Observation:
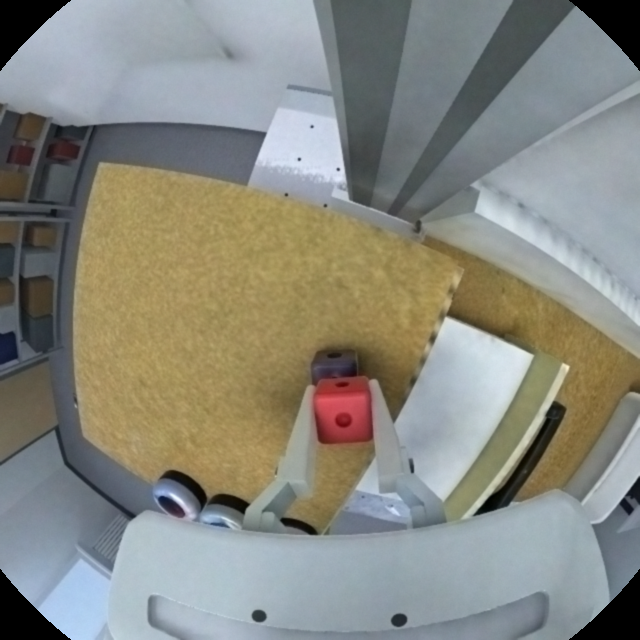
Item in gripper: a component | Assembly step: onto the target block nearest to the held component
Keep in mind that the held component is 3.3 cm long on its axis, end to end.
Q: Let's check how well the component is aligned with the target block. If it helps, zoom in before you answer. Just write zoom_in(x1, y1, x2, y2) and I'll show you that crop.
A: zoom_in(280, 320, 400, 440)
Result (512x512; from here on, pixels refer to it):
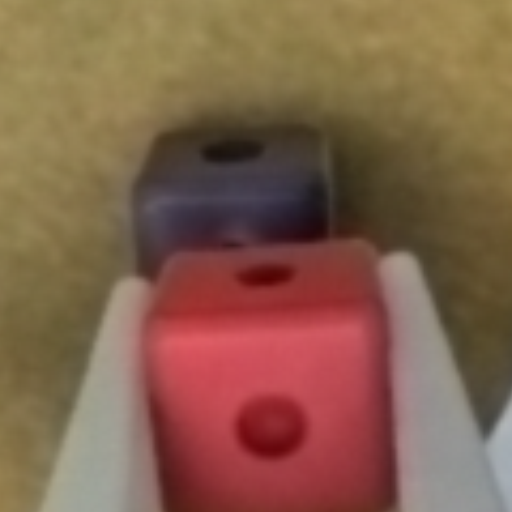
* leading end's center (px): (278, 340)
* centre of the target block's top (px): (231, 276)
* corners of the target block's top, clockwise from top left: (128, 190), (323, 183), (330, 357), (145, 361)
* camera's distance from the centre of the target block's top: 20.6 cm
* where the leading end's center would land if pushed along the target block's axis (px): (281, 297)
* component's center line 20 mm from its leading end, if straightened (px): (271, 404)
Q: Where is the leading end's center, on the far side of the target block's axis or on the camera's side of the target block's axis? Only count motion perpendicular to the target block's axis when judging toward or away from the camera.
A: far side
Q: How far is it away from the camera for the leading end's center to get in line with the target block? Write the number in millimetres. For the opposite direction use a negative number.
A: -2.7
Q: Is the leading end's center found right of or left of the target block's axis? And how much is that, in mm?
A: 9.0 mm right
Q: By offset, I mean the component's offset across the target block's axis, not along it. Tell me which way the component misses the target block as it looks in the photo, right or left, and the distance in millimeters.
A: Right, 9.0 millimeters
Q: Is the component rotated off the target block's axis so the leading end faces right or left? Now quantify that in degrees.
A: 0 degrees
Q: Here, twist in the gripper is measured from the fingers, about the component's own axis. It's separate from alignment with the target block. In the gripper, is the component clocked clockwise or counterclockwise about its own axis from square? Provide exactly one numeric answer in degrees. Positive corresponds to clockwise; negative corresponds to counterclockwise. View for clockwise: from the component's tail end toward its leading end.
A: 1
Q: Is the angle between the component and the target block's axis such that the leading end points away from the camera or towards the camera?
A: away
